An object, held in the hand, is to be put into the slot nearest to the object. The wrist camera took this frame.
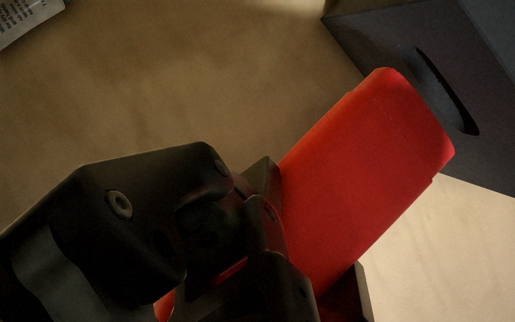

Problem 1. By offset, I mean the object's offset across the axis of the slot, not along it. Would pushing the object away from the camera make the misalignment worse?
No
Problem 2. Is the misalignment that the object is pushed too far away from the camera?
No
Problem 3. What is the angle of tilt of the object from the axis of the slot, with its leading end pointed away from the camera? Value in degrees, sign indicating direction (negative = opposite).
9
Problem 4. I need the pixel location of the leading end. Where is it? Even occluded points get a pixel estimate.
(415, 111)
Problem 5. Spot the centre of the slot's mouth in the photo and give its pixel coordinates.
(438, 90)
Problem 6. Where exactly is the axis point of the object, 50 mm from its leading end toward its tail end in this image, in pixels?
(317, 212)
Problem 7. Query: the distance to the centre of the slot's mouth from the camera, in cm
22.7 cm
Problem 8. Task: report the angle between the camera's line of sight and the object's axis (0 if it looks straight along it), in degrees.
63 degrees
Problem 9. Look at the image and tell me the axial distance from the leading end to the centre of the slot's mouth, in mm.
14 mm
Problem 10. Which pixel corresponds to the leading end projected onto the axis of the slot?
(411, 116)
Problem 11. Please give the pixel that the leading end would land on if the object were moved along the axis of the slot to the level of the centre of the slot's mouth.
(443, 85)
